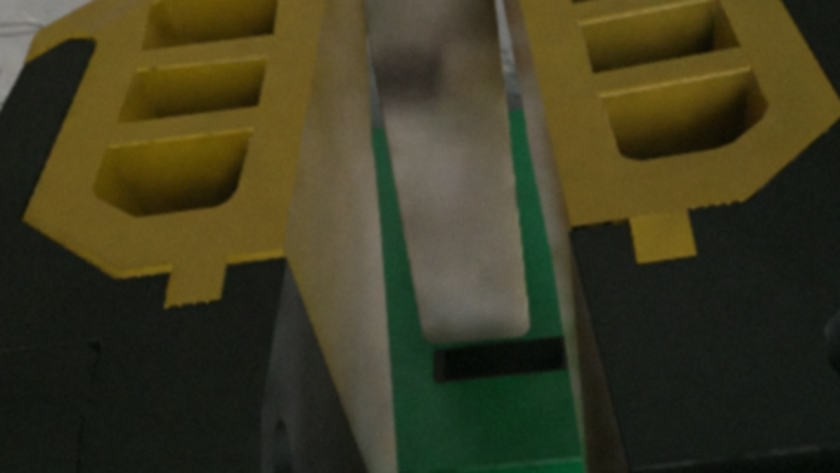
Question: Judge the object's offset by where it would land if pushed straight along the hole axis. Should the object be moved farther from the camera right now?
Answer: No
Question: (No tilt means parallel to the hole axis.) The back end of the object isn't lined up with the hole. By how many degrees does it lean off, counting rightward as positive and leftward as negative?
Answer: +4°
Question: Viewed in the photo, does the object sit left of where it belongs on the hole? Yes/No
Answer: Yes
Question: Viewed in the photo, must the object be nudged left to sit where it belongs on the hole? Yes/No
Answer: No
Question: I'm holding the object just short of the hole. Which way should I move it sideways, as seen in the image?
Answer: Right.
